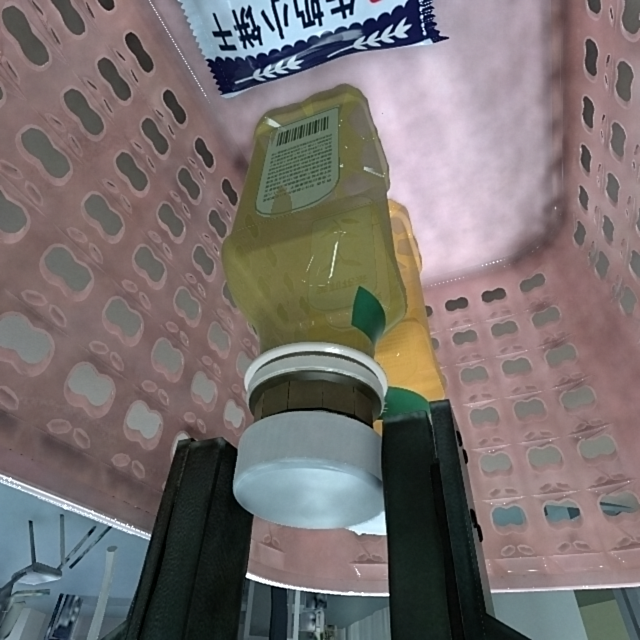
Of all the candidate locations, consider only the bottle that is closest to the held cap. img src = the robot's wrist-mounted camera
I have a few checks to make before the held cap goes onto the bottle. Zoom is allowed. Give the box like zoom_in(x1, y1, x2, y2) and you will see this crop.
zoom_in(160, 310, 420, 570)
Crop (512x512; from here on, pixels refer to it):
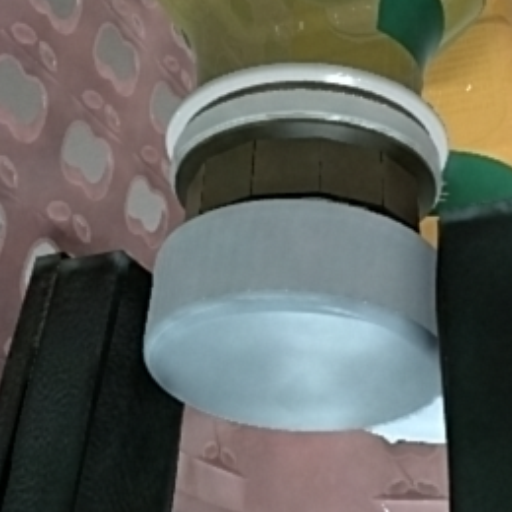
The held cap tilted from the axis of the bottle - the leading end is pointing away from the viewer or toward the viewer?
away
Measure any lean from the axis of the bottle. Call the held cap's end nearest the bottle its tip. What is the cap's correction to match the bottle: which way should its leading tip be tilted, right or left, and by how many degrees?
Left, 2 degrees
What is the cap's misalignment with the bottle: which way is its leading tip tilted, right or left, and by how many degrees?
Right, 2 degrees
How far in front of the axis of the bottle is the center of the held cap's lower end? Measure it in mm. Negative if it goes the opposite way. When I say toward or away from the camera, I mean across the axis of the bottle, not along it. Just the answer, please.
+1.7
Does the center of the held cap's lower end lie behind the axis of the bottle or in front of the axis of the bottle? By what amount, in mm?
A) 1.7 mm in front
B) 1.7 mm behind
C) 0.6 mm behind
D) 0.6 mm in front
A
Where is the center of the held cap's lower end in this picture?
(302, 280)
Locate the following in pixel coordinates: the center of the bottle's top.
(303, 251)
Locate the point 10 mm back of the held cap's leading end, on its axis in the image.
(297, 354)
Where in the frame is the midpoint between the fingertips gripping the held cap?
(305, 242)
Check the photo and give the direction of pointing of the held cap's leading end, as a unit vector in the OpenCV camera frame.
[0.05, -0.70, 0.71]
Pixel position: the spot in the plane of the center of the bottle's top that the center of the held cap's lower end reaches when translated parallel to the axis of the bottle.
(303, 245)
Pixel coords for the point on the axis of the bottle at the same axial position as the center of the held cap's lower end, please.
(301, 285)
